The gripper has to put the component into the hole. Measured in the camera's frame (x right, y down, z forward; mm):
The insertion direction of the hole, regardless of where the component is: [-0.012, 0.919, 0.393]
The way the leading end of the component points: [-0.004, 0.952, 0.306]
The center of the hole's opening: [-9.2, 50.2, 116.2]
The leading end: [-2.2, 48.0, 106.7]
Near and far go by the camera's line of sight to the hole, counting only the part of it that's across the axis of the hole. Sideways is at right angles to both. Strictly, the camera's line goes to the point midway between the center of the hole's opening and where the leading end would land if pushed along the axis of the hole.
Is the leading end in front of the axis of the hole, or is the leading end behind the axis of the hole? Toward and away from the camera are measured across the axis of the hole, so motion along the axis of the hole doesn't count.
in front

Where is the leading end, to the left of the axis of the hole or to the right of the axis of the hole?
right

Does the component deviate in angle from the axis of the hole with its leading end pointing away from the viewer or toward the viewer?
toward
